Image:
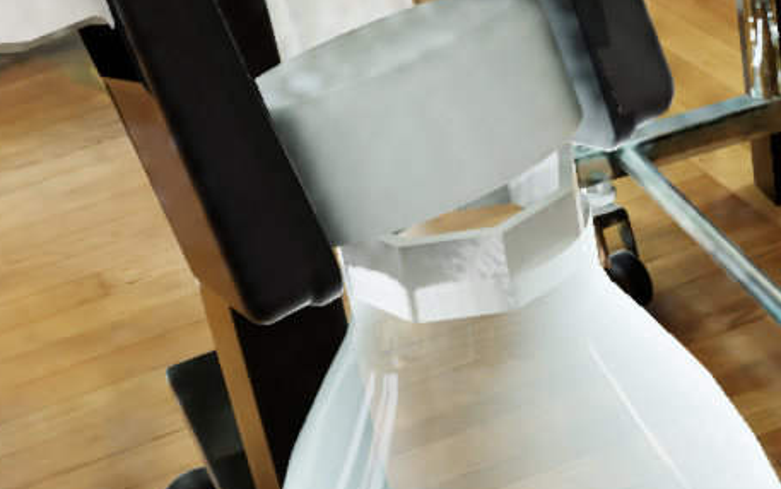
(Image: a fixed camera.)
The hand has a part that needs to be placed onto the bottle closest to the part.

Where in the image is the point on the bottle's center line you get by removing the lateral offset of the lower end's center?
[437, 99]
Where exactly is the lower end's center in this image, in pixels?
[422, 174]
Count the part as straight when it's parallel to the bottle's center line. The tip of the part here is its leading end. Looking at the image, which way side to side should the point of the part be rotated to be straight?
Left
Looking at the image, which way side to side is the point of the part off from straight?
Right
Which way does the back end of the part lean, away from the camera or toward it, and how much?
Away from the camera, 11 degrees.
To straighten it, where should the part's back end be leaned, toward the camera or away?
It should be leaned toward the camera.
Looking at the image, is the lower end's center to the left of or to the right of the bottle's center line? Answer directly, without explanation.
Left
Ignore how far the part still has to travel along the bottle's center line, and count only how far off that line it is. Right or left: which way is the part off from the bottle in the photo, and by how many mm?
Left, 2.7 mm
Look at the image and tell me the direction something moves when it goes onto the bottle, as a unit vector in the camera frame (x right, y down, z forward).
[0.19, 0.88, 0.43]
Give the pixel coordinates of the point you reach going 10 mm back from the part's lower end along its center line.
[379, 68]
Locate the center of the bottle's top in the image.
[454, 182]
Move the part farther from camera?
Yes
